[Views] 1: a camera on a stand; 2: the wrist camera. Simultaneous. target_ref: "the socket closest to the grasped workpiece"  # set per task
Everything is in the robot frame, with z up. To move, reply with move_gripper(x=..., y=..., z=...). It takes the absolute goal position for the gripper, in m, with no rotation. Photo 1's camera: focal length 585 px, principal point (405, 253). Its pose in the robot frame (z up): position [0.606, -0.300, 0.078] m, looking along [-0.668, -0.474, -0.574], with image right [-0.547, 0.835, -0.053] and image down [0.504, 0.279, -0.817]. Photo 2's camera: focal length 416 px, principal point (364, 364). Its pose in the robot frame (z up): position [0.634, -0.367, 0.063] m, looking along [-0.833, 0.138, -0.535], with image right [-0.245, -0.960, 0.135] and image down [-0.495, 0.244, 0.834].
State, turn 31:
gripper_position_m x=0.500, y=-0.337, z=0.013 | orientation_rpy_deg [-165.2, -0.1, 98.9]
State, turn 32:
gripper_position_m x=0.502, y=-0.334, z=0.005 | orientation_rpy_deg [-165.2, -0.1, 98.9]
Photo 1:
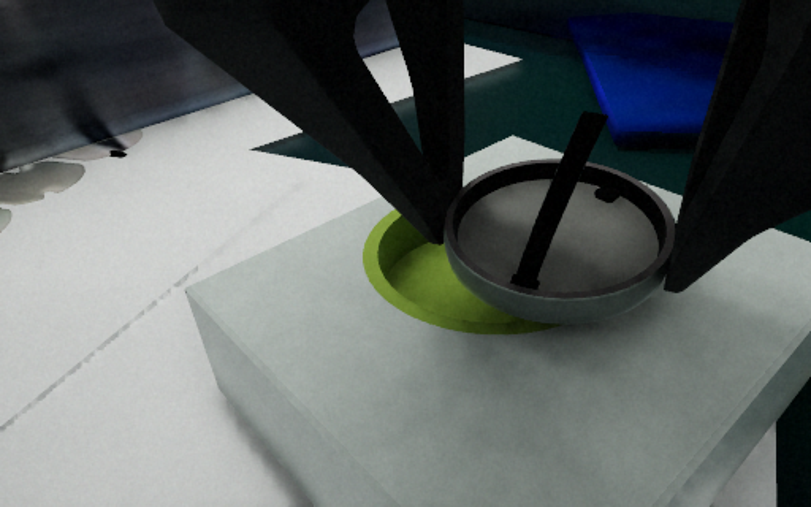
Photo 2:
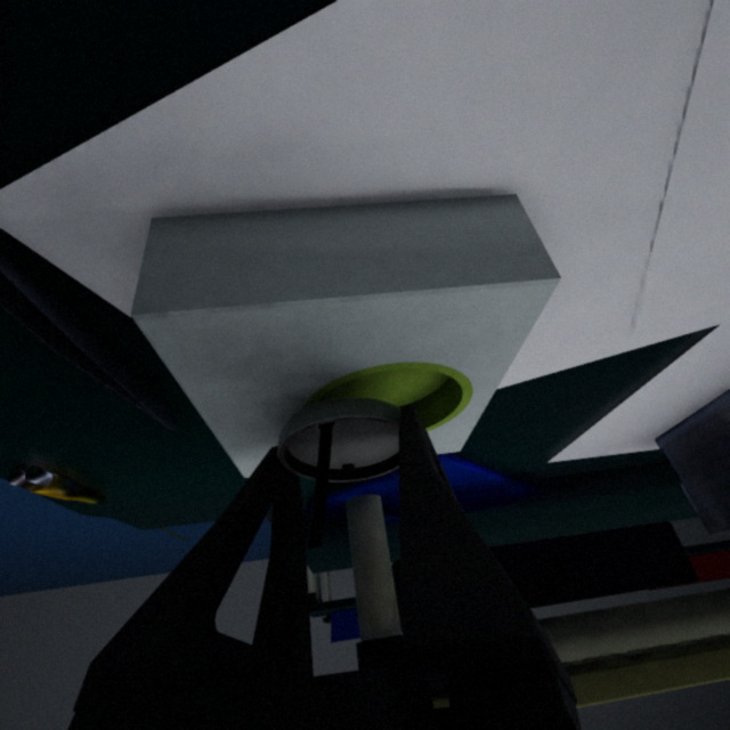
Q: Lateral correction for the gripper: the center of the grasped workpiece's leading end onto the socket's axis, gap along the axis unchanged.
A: move_gripper(x=0.502, y=-0.350, z=0.005)
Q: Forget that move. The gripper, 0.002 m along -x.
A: move_gripper(x=0.500, y=-0.334, z=0.005)
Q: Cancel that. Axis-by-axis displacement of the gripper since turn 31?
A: x=0.002, y=0.003, z=-0.008
